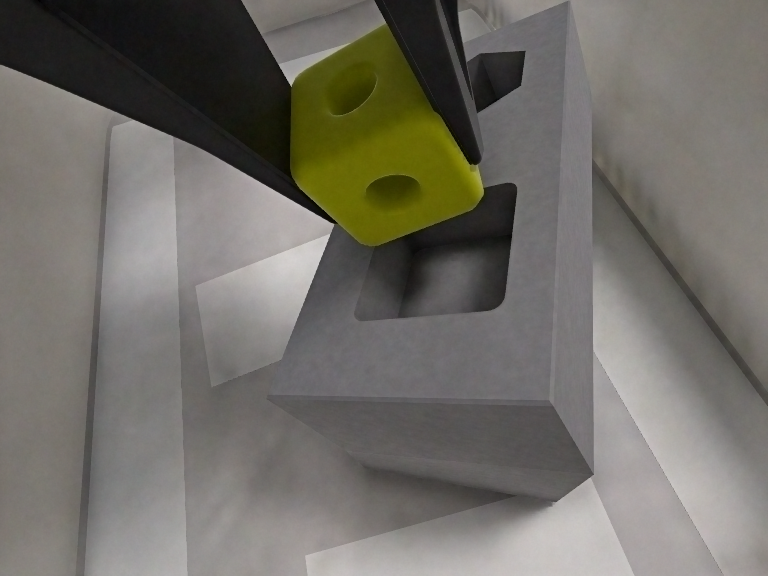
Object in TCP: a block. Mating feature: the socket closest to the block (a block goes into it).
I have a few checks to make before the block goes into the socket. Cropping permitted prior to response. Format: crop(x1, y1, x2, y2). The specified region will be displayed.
crop(240, 0, 620, 380)
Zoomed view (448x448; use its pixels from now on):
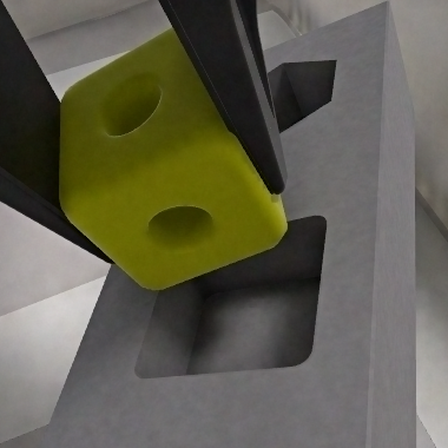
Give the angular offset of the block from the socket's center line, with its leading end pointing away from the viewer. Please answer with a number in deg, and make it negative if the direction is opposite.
+12.2
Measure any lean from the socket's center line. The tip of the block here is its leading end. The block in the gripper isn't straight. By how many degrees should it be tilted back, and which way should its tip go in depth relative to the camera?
12.2°, tip toward the camera
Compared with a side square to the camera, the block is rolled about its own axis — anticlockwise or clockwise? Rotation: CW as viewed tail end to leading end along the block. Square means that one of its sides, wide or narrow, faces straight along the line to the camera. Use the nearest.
Clockwise
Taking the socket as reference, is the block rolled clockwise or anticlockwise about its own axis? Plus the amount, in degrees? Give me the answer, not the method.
Anticlockwise, 13.8°
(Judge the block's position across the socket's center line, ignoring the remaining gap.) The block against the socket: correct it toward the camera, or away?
toward the camera
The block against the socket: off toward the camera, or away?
away
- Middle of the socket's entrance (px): (229, 295)
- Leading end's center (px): (208, 213)
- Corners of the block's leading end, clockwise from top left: (141, 188), (265, 131), (292, 245), (150, 298)
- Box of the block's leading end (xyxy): [141, 131, 292, 298]
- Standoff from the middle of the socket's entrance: 5.2 mm
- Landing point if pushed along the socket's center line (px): (218, 230)
